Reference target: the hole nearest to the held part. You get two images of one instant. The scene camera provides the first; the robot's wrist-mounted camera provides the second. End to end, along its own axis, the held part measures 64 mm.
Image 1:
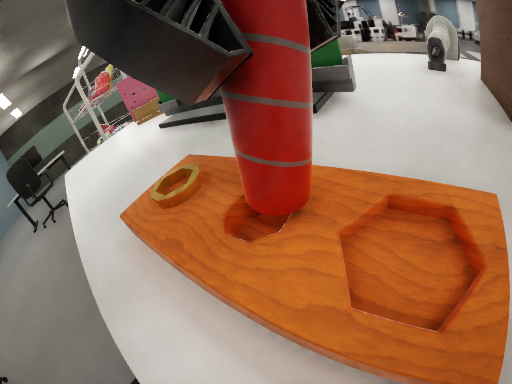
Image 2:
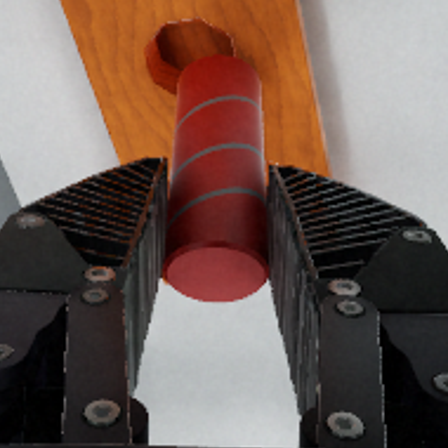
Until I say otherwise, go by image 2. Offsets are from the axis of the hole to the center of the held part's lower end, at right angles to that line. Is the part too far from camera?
Yes

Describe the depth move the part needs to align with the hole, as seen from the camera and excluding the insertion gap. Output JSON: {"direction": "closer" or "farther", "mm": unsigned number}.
{"direction": "closer", "mm": 3.3}

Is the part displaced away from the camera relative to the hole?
Yes

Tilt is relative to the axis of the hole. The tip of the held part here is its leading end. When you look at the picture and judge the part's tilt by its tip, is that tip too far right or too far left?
The tip is too far left.

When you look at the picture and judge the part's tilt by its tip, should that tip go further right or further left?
The tip should go further right.

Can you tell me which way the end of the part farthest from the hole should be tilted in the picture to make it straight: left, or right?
Left

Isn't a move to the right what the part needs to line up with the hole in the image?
No

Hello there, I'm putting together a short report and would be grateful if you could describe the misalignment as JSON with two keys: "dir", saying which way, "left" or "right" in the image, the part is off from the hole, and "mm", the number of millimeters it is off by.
{"dir": "right", "mm": 9.3}

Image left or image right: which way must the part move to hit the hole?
Image left

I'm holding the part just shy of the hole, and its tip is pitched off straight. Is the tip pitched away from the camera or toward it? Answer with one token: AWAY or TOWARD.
TOWARD

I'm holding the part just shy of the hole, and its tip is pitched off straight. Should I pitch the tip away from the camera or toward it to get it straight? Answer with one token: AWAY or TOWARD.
AWAY
